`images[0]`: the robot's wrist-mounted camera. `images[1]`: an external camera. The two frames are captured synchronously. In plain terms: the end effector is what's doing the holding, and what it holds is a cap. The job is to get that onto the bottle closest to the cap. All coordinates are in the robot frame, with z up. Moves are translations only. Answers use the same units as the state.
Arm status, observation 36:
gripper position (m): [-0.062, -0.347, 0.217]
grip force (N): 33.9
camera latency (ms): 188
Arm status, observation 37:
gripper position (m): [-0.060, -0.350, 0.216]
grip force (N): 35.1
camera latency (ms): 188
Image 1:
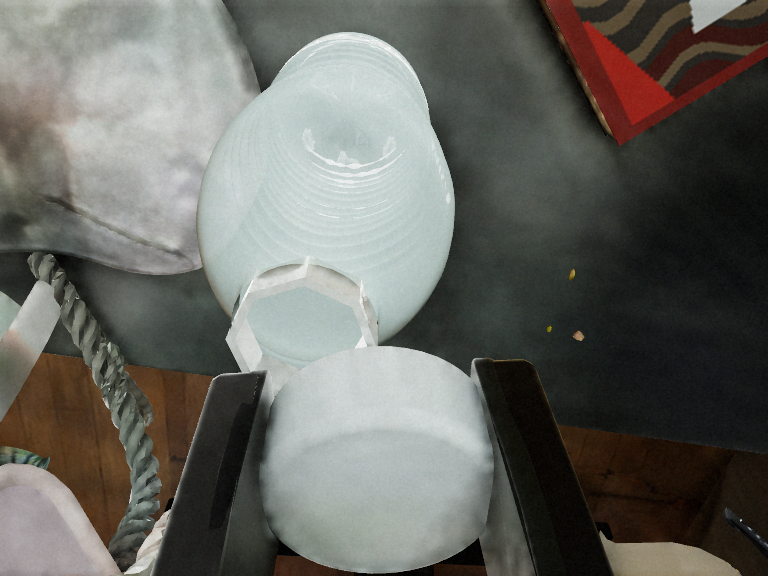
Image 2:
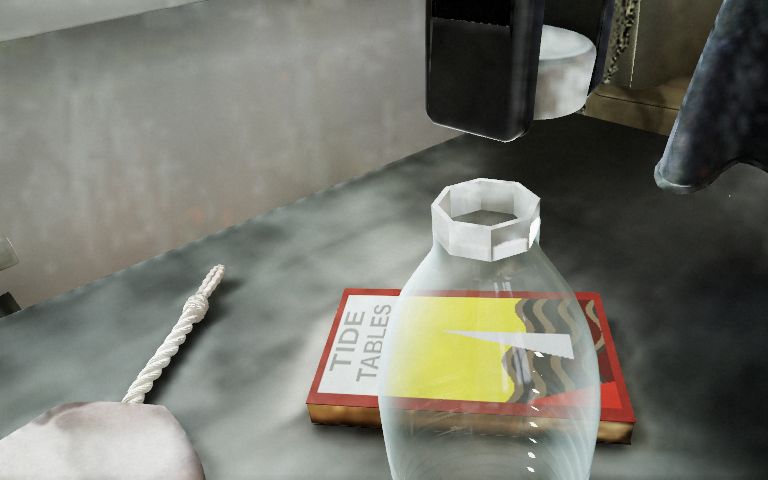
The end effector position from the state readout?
[-0.060, -0.350, 0.216]

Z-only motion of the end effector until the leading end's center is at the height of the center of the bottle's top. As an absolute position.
[-0.060, -0.350, 0.194]
